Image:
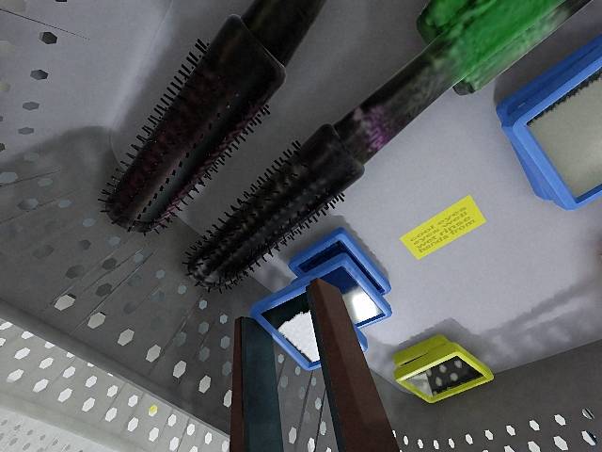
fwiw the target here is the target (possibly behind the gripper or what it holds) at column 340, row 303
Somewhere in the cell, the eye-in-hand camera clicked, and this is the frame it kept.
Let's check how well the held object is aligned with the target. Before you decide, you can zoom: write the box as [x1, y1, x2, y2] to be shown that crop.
[170, 162, 460, 452]
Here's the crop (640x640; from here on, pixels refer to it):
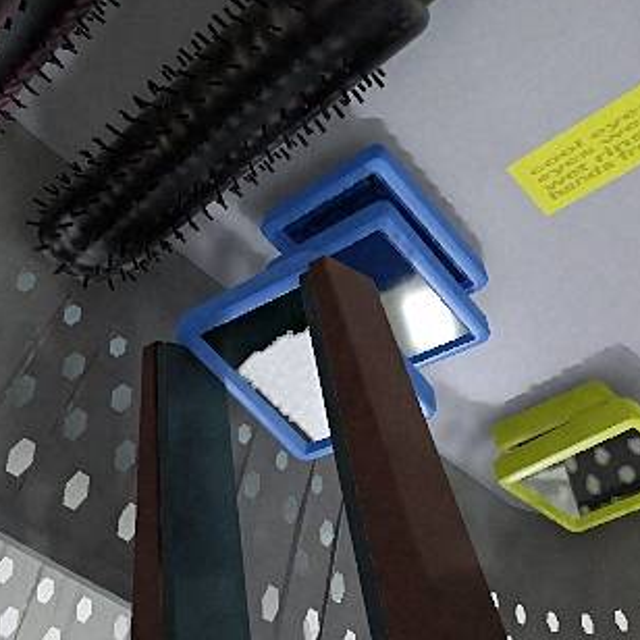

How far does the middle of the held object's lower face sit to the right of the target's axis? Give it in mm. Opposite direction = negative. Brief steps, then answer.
Leading end at [308, 352], target at [376, 311]
Gap along the axis ≈ 16.7 mm
Pushed straight on, it lands at [312, 302]
Its miss has a component of 64.4 px left
Scale that way ≈ 3.68 px/mm
Offset = 64.4 / 3.68 = 17.5 mm
=> -17.5

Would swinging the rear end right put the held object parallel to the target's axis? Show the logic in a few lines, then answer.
Leading end at [308, 352]
10 mm back along its center line: [303, 386]
If it were straight, that would be at [304, 388]
The difference has a component of 1.6 px left
At about 4.33 px/mm, that's 1.6 / 4.33 = 0.4 mm
Its rear end leans asin(0.4 / 10) = 2° that way, so its leading end points right
=> Yes

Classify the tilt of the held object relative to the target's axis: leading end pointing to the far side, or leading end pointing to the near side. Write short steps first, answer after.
Leading end at [308, 352]
10 mm back along its center line: [303, 386]
If it were straight, that would be at [304, 388]
The difference has a component of 1.0 px to the near side
At about 2.86 px/mm, that's 1.0 / 2.86 = 0.3 mm
Its rear end leans asin(0.3 / 10) = 2° that way, so its leading end points to the far side
=> Far side

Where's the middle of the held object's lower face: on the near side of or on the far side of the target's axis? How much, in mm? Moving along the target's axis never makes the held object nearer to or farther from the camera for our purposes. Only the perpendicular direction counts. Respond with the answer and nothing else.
Near side, 2.2 mm

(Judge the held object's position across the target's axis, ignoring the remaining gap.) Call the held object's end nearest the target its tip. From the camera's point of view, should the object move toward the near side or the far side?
Toward the far side.
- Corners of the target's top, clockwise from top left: [258, 280], [387, 211], [493, 342], [368, 392]
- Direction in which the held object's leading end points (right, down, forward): [0.14, -0.45, 0.88]
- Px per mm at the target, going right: 3.7
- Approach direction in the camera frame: [0.10, -0.48, 0.87]
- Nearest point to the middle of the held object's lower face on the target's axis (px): [379, 363]
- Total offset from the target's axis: 17.6 mm
